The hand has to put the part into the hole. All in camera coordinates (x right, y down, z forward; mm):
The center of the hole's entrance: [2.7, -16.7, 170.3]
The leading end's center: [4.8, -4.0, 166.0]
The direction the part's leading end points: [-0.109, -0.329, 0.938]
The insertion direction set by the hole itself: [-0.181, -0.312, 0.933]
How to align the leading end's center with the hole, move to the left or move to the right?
Left
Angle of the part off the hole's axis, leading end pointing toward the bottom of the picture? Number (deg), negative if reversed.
-1
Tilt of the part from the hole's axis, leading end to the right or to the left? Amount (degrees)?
4° right
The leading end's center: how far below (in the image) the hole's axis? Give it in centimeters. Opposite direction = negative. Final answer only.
1.07
